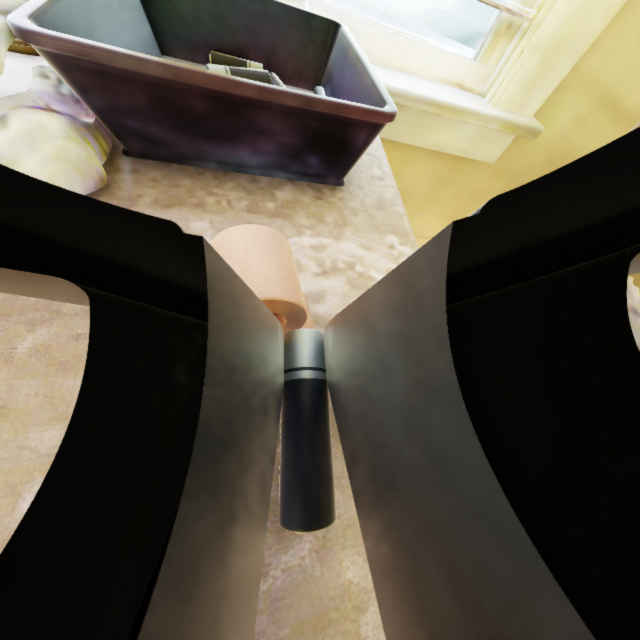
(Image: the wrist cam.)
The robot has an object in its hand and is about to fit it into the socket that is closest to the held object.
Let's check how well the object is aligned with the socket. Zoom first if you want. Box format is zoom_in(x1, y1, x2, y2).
zoom_in(120, 250, 420, 550)
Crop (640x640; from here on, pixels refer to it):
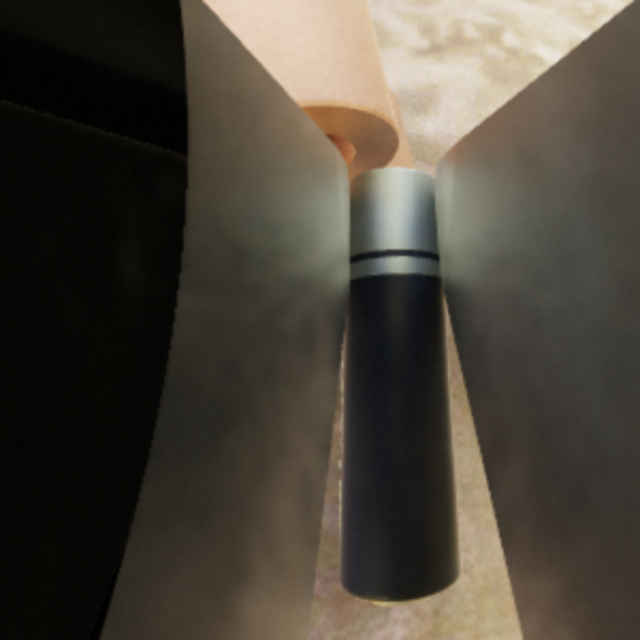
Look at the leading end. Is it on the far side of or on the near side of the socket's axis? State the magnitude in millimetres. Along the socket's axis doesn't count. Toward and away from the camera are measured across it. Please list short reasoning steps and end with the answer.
Leading end at (392, 177), socket at (302, 160)
Gap along the axis ≈ 3.5 mm
Pushed straight in, it lands at (387, 157)
Its miss has a component of 13.2 px to the far side
Scale that way ≈ 2.9 px/mm
Offset = 13.2 / 2.9 = 4.6 mm
Final answer: Far side, 4.6 mm
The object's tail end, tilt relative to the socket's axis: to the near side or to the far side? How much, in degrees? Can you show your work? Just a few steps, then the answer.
If it were straight, the object would be seen about 67° from end-on
It's seen about 68° from end-on
Its tail end leans 68 - 67 = 1° to the far side, so its leading end points to the near side
Final answer: Far side, 1°
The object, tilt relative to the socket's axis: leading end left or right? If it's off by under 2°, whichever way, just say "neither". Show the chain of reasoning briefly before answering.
Leading end at (392, 177)
50 mm back along its center line: (401, 585)
If it were straight, that would be at (482, 572)
The difference has a component of 82.1 px left
At about 8.96 px/mm, that's 82.1 / 8.96 = 9.2 mm
Its tail end leans asin(9.2 / 50) = 11° that way, so its leading end points right
Final answer: Right
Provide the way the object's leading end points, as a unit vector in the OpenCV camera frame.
[-0.05, -0.90, 0.43]
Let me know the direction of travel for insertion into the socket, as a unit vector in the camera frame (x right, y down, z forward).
[-0.23, -0.87, 0.43]
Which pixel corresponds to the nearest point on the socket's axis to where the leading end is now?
(305, 181)
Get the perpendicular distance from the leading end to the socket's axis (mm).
13.5 mm
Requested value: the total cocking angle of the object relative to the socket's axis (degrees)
11°
